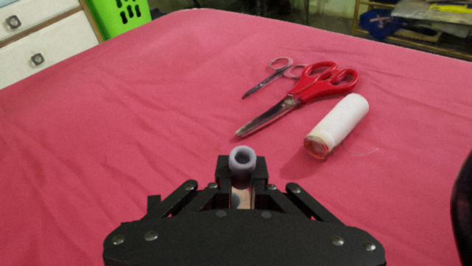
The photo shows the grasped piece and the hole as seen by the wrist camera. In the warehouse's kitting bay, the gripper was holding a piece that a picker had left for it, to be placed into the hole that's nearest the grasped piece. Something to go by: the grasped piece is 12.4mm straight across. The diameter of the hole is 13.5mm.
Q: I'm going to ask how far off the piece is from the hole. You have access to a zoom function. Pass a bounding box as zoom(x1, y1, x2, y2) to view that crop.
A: zoom(180, 120, 290, 230)
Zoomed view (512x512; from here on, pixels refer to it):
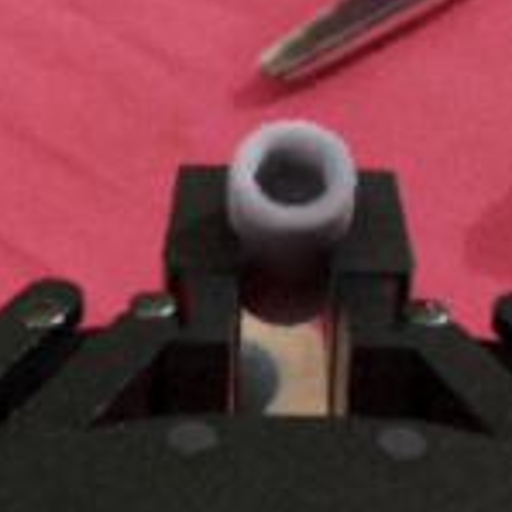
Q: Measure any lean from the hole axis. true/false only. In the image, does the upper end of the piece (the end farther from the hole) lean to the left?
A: false
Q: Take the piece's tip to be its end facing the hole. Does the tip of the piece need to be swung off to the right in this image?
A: Yes.
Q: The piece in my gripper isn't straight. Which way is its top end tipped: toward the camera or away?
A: Toward the camera.
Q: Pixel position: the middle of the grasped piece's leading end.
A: (284, 276)
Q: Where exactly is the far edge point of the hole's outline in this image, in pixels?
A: (215, 340)
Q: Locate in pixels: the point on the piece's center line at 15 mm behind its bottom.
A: (289, 216)
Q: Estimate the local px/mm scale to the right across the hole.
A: 8.5
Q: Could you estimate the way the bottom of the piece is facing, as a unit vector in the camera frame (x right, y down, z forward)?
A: [-0.02, 0.53, 0.85]
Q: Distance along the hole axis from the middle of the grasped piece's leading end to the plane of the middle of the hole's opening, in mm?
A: 18.0 mm
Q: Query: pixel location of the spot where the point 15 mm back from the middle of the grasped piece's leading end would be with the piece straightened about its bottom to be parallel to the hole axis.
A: (266, 179)
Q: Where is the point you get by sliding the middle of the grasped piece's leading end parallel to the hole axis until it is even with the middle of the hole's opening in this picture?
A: (303, 379)
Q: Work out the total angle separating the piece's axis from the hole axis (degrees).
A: 21
